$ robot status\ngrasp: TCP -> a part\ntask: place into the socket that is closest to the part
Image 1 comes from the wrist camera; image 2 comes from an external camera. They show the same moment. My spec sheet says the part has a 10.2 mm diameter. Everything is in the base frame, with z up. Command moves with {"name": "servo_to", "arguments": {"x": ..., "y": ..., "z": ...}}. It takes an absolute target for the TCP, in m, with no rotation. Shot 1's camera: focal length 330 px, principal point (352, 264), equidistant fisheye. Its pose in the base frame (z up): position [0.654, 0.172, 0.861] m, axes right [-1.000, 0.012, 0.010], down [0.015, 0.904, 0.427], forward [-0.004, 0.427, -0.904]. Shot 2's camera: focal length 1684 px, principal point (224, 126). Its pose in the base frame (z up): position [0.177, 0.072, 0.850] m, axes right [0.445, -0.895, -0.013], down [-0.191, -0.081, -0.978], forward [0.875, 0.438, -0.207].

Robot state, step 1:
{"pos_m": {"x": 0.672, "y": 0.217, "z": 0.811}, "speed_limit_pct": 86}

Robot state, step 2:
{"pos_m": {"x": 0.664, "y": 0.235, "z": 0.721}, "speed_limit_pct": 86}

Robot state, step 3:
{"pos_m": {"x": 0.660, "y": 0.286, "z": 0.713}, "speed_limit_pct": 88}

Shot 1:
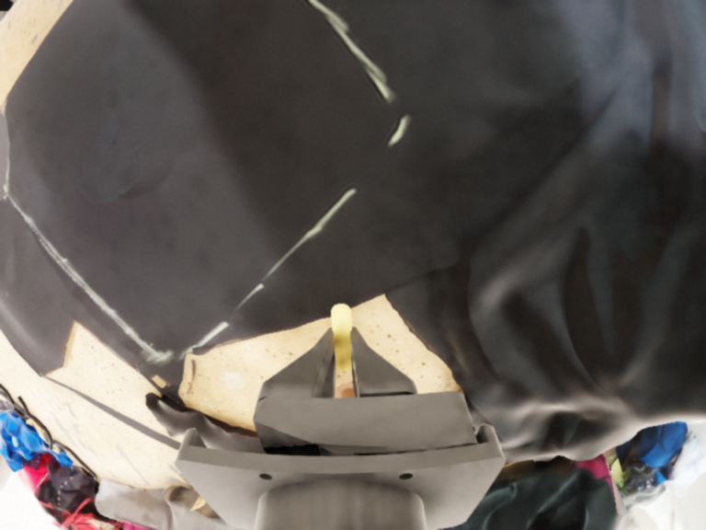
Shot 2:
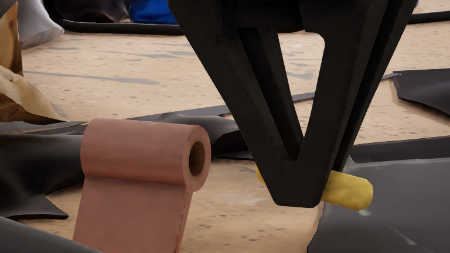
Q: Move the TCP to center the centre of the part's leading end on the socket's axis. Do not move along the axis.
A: {"name": "servo_to", "arguments": {"x": 0.658, "y": 0.286, "z": 0.714}}

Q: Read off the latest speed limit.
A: 88%

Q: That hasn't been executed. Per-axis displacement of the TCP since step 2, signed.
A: {"x": -0.004, "y": 0.051, "z": -0.008}
